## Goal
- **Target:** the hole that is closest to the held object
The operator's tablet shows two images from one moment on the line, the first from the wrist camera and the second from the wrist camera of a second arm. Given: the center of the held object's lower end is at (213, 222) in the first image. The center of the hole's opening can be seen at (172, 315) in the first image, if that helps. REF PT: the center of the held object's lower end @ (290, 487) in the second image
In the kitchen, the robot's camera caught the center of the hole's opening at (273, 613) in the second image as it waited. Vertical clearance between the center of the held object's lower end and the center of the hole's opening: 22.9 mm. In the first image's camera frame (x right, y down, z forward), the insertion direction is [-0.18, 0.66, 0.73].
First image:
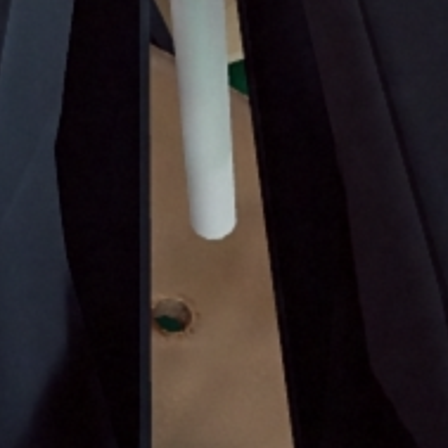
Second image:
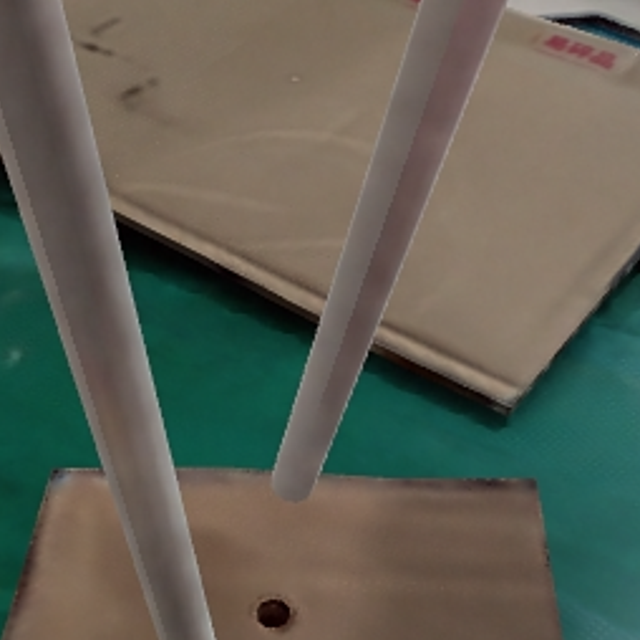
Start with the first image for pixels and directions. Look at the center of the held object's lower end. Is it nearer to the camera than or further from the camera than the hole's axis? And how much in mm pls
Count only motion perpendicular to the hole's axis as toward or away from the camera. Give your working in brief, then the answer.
The first image: lower end at (213, 222), hole at (172, 315)
The second image: lower end at (290, 487), hole at (273, 613)
Let g be the gap along the axis, d the offset away from the first image's camera, and s the offset to the right in the first image
s ≈ 0.4 mm
In the first image it looks 10.4 mm out along the axis: 0.54 g + 0.84 d = 10.4
In the second image it looks 2.3 mm across the axis (right is positive): -1.0 d - 0.08 s = 2.3
Solving: g = 22.9 mm, d = -2.3 mm
Final answer: Nearer, 2.3 mm
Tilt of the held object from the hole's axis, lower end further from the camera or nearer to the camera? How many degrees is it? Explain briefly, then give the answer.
Lower end at (213, 222)
30 mm back along its center line: (201, 58)
If it were straight, that would be at (285, 39)
The difference has a component of 40.4 px nearer to the camera
At about 8.18 px/mm, that's 40.4 / 8.18 = 4.9 mm
Its top leans asin(4.9 / 30) = 9° that way, so its lower end points further from the camera
Final answer: Further, 9°
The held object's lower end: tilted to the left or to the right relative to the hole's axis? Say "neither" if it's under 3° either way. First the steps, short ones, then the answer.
Lower end at (213, 222)
30 mm back along its center line: (201, 58)
If it were straight, that would be at (285, 39)
The difference has a component of 71.1 px to the left
At about 11.07 px/mm, that's 71.1 / 11.07 = 6.4 mm
Its top leans asin(6.4 / 30) = 12° that way, so its lower end points to the right
Final answer: Right
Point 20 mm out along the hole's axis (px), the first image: (210, 218)
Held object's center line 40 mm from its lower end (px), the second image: (397, 187)
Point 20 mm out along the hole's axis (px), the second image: (270, 509)
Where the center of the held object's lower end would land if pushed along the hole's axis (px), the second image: (291, 609)
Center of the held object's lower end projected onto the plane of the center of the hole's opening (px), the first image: (169, 333)
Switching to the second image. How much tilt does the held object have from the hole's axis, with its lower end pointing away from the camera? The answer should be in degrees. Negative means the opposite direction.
12
